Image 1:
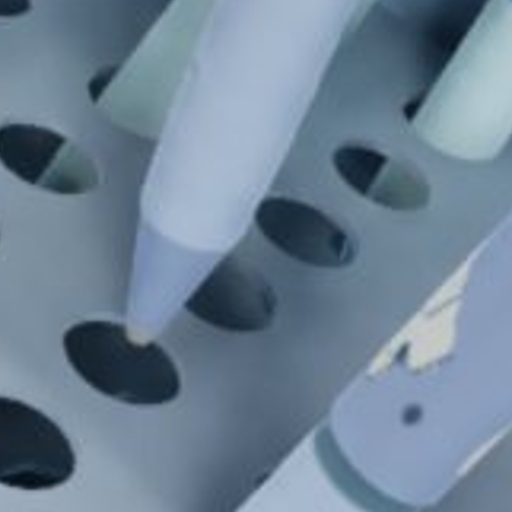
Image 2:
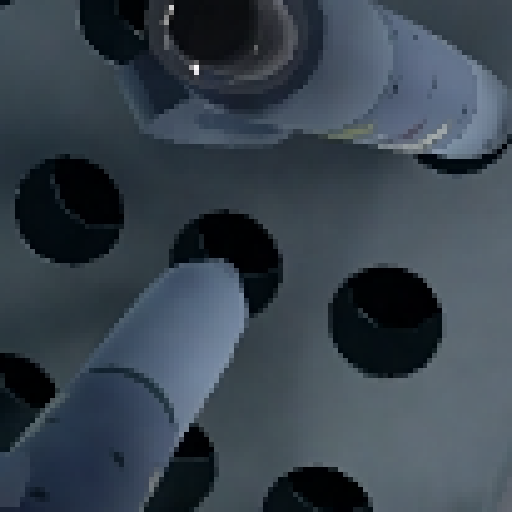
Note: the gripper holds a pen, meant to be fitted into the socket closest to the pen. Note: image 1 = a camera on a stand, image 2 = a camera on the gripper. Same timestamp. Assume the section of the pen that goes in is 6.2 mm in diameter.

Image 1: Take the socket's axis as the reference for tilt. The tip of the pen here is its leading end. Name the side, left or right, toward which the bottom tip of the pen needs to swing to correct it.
left

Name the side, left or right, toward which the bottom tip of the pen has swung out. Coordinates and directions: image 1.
right

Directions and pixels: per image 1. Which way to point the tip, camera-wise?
Away from the camera.

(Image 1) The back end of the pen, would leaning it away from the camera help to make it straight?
No

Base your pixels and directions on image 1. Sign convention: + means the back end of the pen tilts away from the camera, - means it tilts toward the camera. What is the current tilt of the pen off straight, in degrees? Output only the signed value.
+3.0
